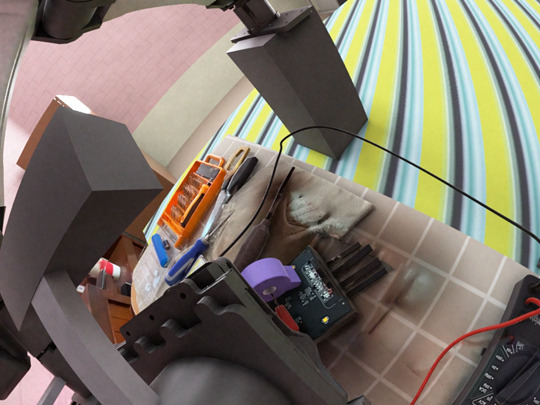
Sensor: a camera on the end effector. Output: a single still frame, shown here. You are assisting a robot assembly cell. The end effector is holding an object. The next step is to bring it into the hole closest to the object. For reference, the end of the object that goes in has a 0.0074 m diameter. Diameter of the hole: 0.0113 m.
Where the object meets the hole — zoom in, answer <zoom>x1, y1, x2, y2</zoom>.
<zoom>210, 250, 310, 350</zoom>
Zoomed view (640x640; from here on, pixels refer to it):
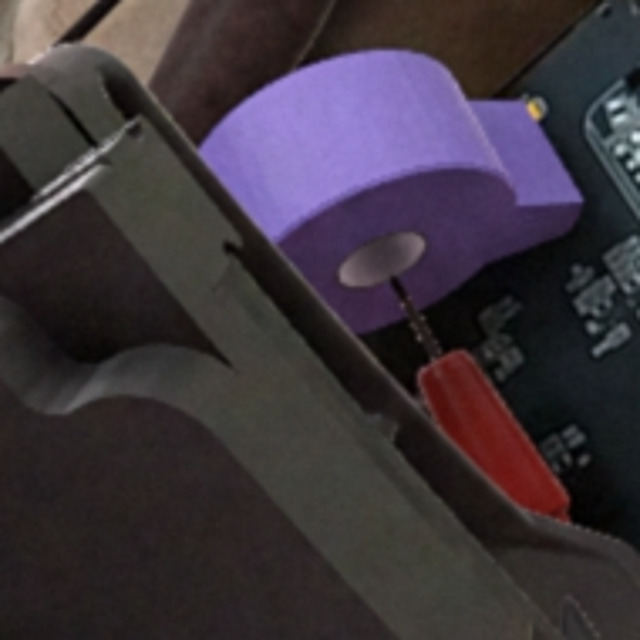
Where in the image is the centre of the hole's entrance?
(382, 260)
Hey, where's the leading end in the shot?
(389, 272)
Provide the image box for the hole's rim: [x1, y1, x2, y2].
[339, 233, 424, 286]
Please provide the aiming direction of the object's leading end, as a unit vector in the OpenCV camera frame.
[-0.47, -0.74, 0.48]
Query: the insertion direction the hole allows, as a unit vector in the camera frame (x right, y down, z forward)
[-0.39, -0.60, 0.70]
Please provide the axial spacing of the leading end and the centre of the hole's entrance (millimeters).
1.0
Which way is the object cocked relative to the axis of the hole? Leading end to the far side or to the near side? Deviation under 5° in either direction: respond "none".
Near side
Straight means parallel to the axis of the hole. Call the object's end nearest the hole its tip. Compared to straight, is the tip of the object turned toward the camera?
Yes
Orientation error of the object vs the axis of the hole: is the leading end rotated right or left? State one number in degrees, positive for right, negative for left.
-2.7
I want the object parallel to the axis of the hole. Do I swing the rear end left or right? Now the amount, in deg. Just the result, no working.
2.7° left
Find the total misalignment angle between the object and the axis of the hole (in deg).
15.8
